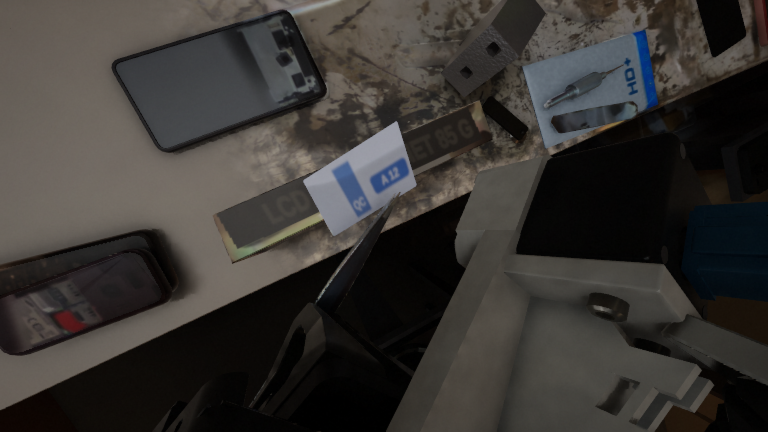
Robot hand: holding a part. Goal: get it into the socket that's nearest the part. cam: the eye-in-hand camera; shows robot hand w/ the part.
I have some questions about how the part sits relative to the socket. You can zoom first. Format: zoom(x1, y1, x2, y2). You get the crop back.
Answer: zoom(310, 0, 650, 340)
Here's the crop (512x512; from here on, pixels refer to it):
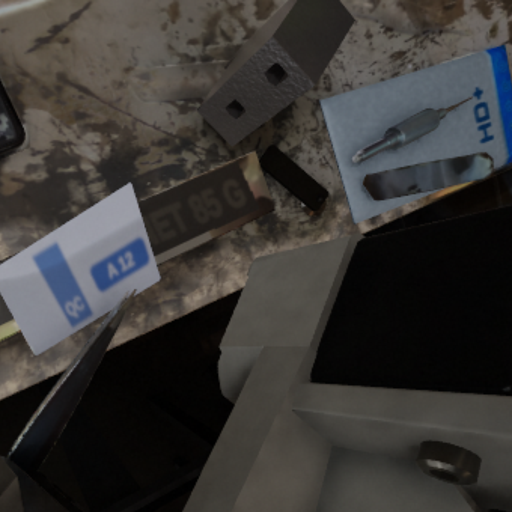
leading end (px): (132, 290)
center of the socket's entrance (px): (275, 75)
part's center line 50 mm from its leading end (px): (61, 402)
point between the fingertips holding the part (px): (11, 478)
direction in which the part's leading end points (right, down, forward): [0.52, -0.82, 0.24]
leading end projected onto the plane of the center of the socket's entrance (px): (281, 64)
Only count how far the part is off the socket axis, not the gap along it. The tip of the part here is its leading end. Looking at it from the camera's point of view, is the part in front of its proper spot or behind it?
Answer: front
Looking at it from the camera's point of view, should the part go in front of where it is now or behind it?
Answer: behind
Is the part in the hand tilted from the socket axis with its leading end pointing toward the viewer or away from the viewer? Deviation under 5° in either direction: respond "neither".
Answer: neither
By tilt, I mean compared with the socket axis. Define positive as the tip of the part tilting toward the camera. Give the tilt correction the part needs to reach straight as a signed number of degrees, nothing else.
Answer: -4
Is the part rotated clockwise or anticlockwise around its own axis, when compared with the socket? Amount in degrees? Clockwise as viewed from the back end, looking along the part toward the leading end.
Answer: clockwise, 2°
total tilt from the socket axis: 4°
